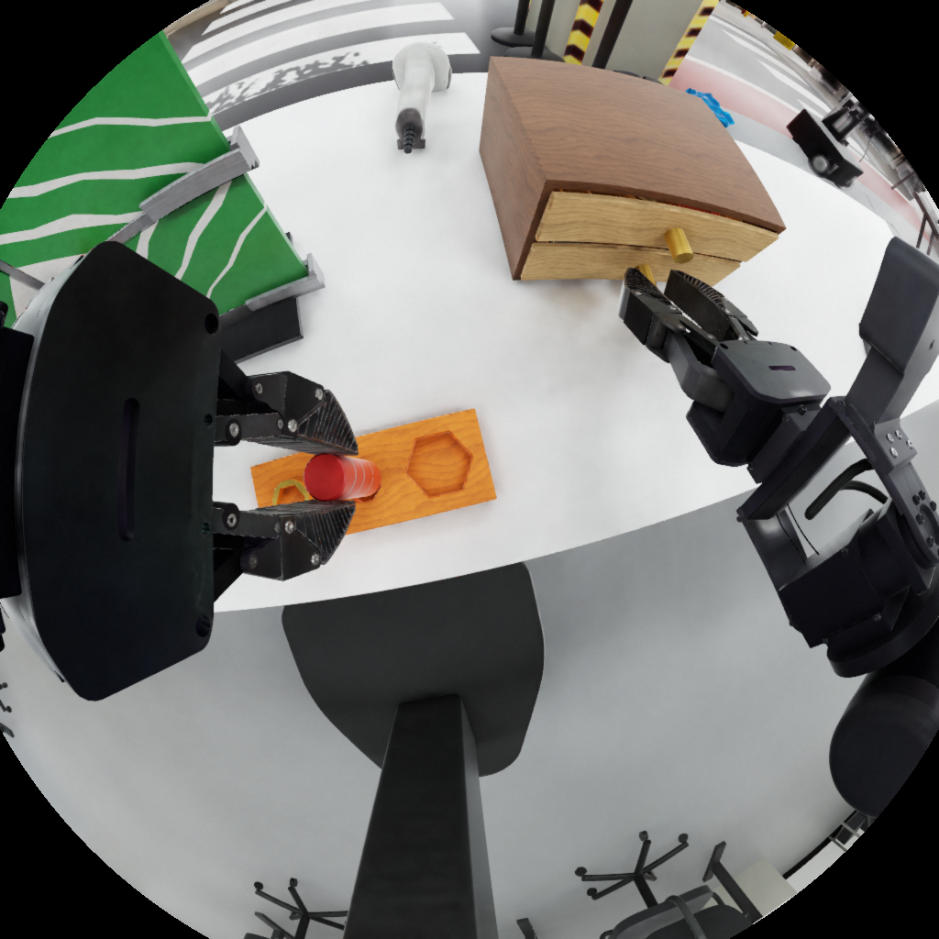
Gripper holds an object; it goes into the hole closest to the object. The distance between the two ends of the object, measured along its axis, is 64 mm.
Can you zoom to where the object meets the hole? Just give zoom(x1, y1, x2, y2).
zoom(290, 420, 420, 550)
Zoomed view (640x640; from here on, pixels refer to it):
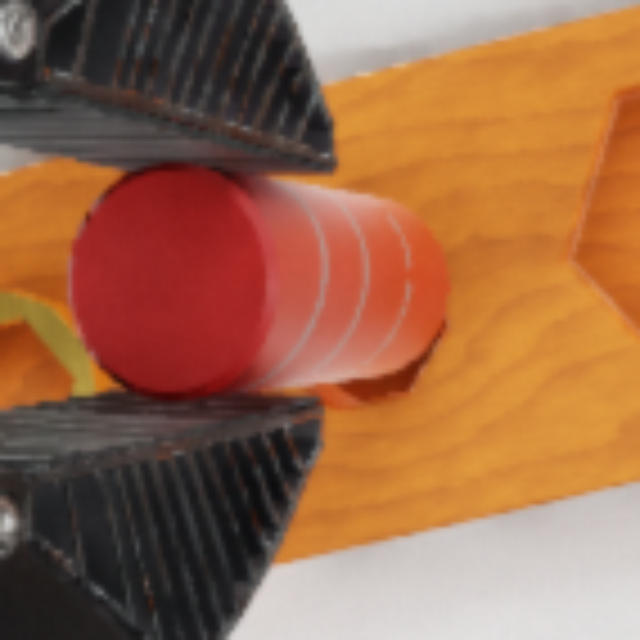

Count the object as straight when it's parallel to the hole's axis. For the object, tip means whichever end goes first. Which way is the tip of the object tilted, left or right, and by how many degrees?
Right, 5 degrees

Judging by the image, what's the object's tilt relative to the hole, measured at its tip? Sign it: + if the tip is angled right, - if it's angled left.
5°

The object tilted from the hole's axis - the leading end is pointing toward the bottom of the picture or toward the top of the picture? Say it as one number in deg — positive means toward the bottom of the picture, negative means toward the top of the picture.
0

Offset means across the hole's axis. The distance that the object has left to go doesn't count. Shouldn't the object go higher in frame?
No

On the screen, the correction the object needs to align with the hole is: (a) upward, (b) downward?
(b) downward

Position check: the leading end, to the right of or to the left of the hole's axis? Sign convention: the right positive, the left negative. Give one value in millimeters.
5.7

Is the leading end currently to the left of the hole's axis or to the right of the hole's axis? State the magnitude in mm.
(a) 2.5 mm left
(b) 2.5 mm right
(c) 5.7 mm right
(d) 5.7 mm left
c
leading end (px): (365,286)
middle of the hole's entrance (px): (352,312)
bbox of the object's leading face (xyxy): [282, 196, 450, 376]
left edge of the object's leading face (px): (282,286)
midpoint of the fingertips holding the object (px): (223,283)
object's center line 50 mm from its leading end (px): (220,282)
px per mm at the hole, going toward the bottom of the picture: 7.0
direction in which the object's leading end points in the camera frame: [0.04, 0.03, 1.00]

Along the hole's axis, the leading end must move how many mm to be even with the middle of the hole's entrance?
Can't tell exactly when looking along the axis: probably 1 to 28 mm. A look from the side would help.
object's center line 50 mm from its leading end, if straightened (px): (261,282)
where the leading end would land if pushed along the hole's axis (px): (391,287)
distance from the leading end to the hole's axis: 6.7 mm
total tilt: 5°
